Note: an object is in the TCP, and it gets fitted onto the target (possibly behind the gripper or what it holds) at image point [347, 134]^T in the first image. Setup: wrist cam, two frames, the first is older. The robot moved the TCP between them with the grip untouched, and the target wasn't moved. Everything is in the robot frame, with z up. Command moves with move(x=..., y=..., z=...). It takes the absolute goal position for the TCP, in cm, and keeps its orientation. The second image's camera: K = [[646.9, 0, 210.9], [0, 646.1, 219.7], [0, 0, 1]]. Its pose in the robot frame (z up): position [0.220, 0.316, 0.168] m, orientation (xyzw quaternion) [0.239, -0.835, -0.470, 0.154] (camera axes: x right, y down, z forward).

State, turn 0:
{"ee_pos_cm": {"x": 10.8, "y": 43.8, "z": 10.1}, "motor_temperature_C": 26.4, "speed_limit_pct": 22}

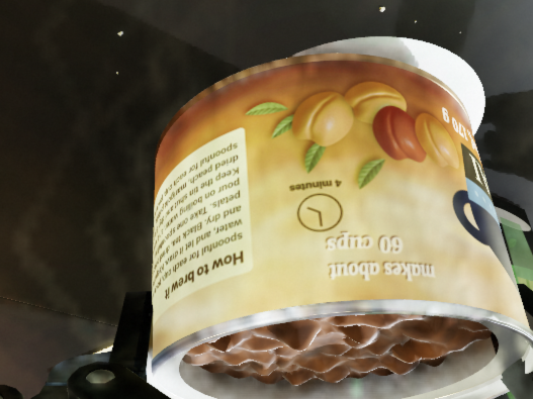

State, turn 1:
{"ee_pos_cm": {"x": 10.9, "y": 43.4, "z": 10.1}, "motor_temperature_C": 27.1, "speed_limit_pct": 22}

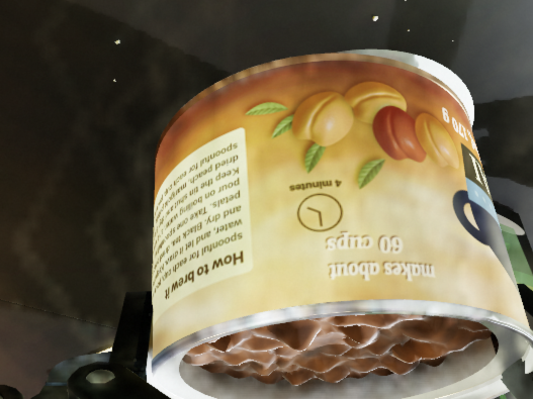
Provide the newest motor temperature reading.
27.1 C
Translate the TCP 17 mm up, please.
move(x=10.9, y=43.4, z=11.8)
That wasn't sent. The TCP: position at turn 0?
{"x": 10.8, "y": 43.8, "z": 10.1}
